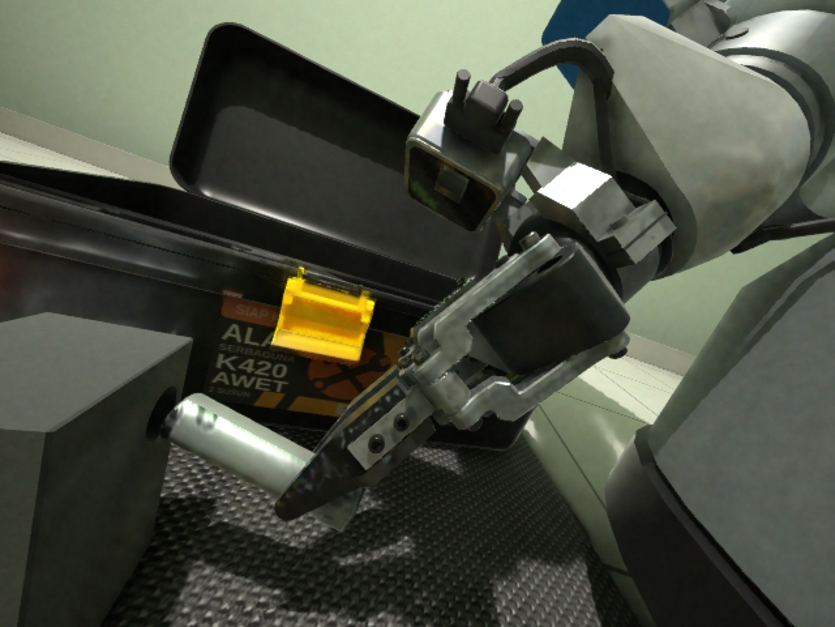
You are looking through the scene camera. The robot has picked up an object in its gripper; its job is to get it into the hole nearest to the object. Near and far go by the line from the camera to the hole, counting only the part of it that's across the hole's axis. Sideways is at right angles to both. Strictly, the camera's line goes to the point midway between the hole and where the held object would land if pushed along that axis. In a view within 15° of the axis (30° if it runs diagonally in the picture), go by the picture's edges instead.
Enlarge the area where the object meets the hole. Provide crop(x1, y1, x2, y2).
crop(60, 310, 320, 570)
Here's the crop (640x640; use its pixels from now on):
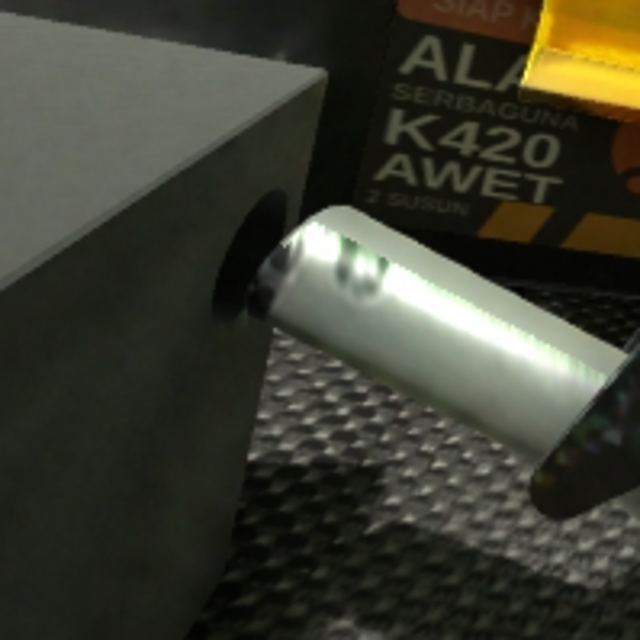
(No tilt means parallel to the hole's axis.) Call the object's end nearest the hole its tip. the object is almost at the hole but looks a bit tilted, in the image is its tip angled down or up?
its tip is angled up.
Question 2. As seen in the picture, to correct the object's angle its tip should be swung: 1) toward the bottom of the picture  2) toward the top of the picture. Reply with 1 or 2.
1
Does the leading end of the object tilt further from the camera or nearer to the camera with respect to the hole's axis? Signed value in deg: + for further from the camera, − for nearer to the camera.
7
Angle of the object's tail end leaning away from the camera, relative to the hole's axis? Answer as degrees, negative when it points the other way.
-7
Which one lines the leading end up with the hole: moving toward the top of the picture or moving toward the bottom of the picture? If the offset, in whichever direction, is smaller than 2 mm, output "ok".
ok
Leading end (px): (297, 256)
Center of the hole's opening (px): (252, 254)
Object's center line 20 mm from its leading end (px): (420, 320)
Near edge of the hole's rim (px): (226, 252)
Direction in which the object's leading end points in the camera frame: [-0.86, -0.51, -0.08]
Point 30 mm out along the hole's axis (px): (480, 277)
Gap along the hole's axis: 5.3 mm
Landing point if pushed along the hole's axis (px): (253, 251)
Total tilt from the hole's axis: 22°
